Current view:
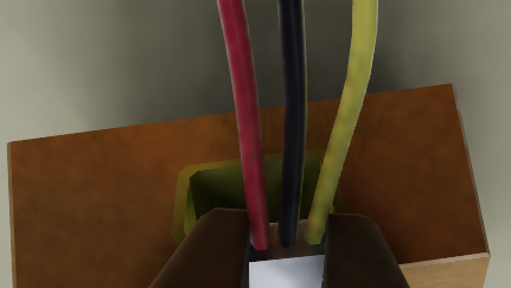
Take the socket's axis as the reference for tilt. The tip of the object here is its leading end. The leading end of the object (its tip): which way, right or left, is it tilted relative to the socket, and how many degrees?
Left, 3.6°
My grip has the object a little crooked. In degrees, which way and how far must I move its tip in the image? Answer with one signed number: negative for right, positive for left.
-3.6°
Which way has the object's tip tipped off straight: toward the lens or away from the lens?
Toward the lens, by 3.9°.
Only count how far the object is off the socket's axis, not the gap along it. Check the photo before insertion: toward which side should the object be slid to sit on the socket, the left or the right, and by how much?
The left, 1.5 mm
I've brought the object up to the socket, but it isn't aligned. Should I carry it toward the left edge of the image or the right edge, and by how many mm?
The left edge, 1.5 mm
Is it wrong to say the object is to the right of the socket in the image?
No
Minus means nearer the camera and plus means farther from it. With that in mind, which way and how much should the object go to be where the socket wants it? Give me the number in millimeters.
+5.9 mm
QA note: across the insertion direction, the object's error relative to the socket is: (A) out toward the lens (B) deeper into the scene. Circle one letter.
A
